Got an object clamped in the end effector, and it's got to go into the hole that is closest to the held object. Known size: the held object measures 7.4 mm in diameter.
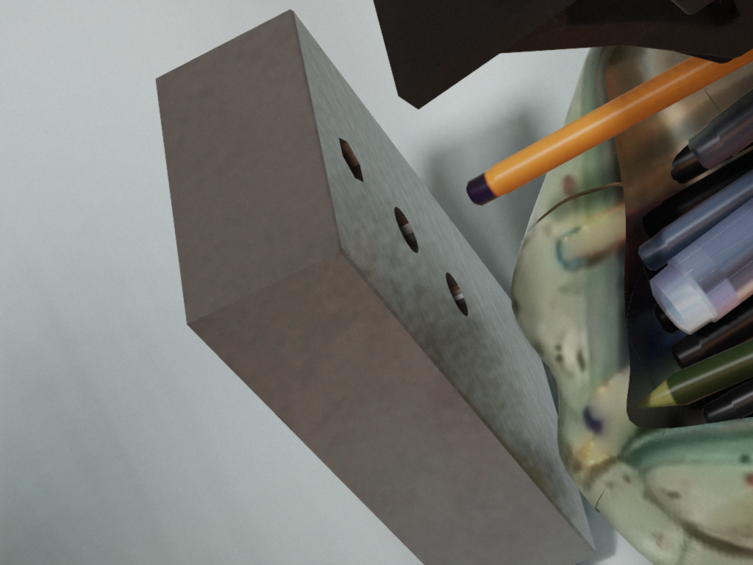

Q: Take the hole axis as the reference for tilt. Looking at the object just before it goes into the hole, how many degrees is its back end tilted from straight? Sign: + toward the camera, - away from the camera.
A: +5°

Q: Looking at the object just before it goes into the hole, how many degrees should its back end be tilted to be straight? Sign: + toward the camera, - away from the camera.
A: -5°
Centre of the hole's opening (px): (406,229)
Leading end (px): (471,195)
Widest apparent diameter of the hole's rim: 51 px
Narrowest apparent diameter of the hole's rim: 11 px
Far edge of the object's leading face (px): (474,193)
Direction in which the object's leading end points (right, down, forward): [-0.83, 0.45, 0.33]
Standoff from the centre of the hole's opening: 17.6 mm
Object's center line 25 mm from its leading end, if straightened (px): (567,149)
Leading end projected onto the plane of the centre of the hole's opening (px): (404,227)
